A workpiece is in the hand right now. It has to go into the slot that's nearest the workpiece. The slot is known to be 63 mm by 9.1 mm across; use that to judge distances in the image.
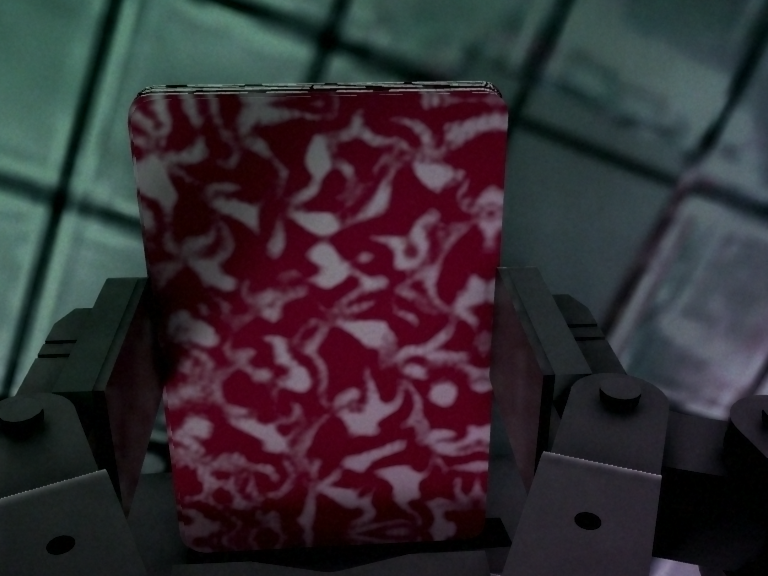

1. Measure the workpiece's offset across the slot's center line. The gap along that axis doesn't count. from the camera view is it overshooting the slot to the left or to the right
to the left

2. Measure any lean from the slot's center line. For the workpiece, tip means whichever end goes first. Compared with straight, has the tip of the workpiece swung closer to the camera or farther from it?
farther

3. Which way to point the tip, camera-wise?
Toward the camera.
